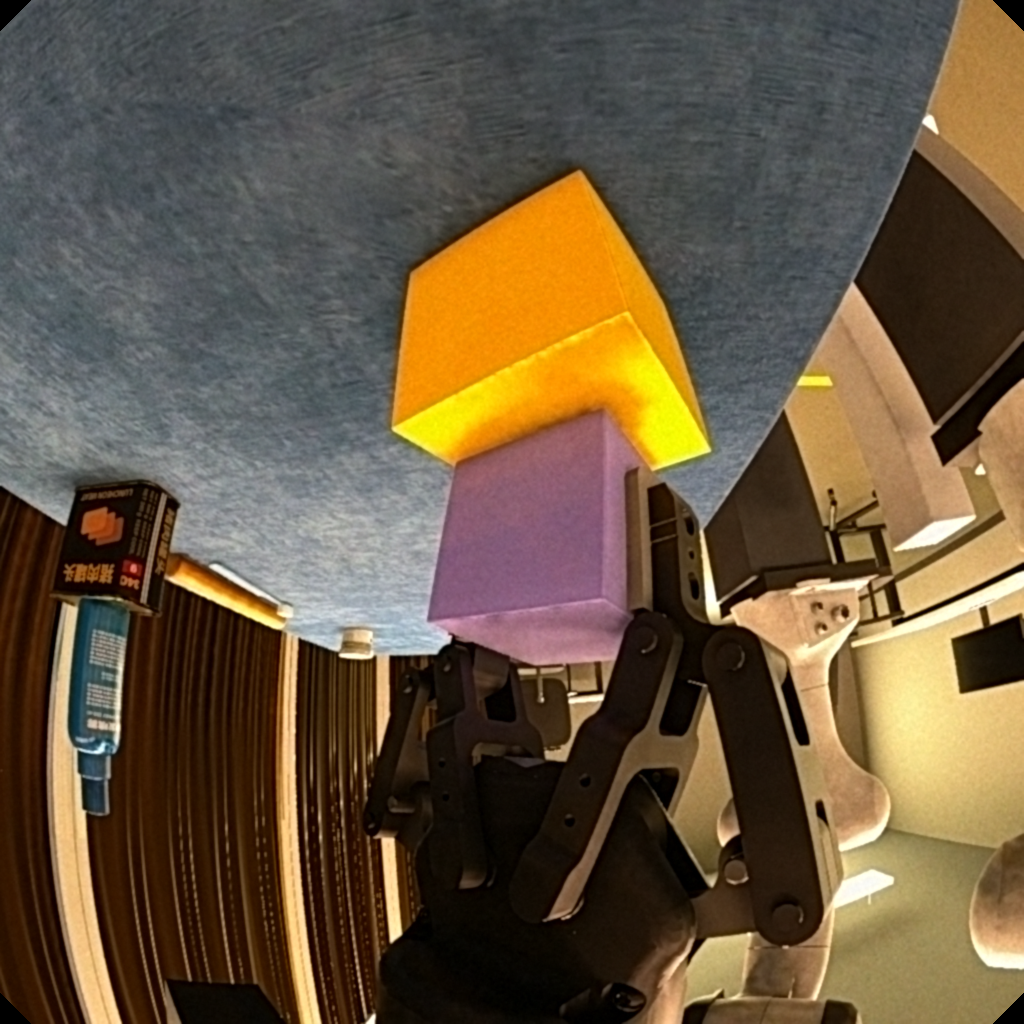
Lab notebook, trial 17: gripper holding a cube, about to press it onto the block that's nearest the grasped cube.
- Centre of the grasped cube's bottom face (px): [569, 480]

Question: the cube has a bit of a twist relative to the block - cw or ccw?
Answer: ccw

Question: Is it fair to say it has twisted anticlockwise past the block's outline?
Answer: Yes
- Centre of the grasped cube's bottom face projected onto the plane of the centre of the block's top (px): [567, 464]
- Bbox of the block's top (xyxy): [389, 311, 712, 511]

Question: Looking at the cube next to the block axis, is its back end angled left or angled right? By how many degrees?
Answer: 8 degrees left

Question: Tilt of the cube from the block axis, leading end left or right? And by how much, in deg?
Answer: 8 degrees right
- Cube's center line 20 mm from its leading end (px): [566, 539]
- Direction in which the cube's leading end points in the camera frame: [0.10, -0.87, 0.49]

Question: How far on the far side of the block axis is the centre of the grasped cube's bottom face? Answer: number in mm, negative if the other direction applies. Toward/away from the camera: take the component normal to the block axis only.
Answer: 14.7

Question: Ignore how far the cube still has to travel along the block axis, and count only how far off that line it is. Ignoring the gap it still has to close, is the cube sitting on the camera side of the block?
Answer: No

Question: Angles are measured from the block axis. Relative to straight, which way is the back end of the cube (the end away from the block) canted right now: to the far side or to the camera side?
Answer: Camera side
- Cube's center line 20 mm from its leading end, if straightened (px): [576, 542]
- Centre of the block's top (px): [566, 438]
